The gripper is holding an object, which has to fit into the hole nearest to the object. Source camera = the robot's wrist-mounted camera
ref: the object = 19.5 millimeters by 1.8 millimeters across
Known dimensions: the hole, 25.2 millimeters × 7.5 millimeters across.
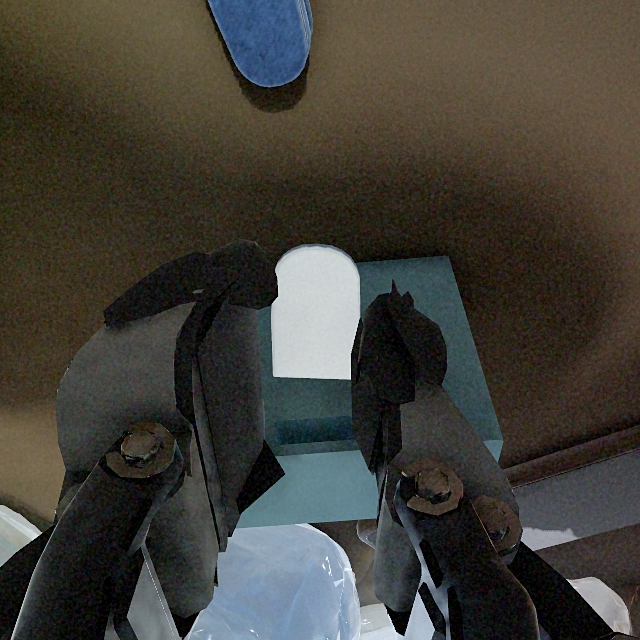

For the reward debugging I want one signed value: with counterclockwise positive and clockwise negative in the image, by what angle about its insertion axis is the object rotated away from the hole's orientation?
-4°
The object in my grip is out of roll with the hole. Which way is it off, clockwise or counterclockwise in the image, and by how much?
Clockwise, by 4°.
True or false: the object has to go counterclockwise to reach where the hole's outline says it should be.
True.
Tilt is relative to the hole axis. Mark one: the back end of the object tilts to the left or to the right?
right
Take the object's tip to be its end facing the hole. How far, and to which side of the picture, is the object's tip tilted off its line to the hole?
5° to the left
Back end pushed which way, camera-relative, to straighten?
Toward the camera.
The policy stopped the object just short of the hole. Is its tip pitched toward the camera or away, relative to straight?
Its tip is pitched toward the camera.
